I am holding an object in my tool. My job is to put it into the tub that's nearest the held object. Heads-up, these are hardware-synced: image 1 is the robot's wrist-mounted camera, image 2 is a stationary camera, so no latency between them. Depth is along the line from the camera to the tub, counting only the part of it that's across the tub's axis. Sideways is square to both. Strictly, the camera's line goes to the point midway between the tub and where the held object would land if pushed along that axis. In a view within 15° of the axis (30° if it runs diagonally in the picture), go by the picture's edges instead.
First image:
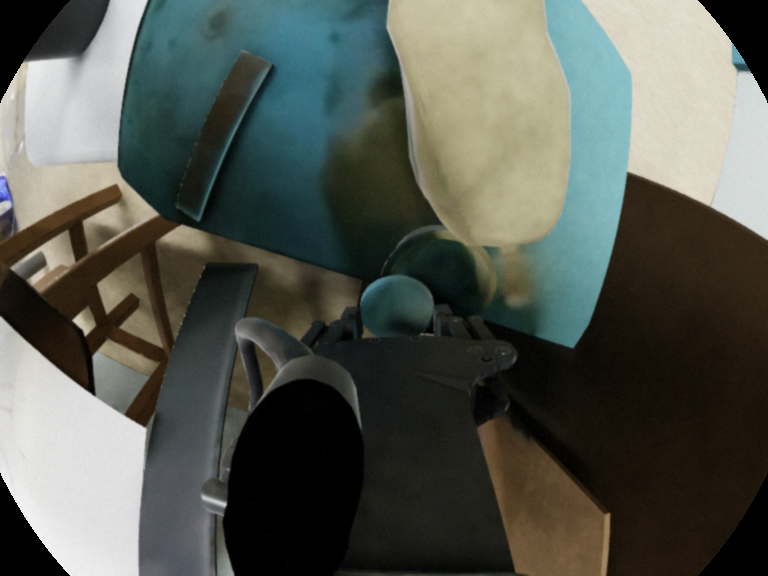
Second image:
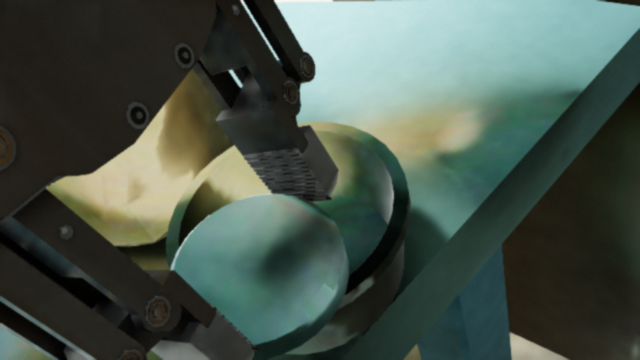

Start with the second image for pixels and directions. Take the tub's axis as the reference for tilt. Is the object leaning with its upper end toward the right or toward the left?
Its upper end is leaning toward the right.
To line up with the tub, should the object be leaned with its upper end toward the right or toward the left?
Its upper end should be leaned toward the left.
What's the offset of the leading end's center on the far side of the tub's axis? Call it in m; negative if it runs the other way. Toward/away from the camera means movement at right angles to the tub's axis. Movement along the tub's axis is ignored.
-0.023
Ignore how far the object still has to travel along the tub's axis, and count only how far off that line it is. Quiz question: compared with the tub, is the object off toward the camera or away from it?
Toward it
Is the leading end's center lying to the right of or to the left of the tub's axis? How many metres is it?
0.014 m left
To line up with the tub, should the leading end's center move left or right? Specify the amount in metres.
0.014 m right
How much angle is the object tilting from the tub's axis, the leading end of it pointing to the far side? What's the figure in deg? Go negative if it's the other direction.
1
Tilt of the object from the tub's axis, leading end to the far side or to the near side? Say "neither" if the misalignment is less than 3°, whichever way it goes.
neither
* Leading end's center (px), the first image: [397, 304]
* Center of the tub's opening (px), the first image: [439, 288]
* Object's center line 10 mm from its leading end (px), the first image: [397, 314]
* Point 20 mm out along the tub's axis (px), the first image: [443, 307]
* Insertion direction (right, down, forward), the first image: [0.05, -0.52, 0.85]
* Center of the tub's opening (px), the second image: [282, 209]
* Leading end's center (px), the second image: [264, 282]
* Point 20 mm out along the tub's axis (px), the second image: [259, 162]
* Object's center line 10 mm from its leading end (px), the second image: [253, 260]
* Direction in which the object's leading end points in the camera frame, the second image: [0.21, 0.66, 0.72]
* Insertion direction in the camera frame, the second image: [0.26, 0.66, 0.71]
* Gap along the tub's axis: 0.004 m
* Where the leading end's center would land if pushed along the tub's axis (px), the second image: [269, 291]
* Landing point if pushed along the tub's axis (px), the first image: [397, 300]
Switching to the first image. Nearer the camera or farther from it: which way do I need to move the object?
Nearer the camera.
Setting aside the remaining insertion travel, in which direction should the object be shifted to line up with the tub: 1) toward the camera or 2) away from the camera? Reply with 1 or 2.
1
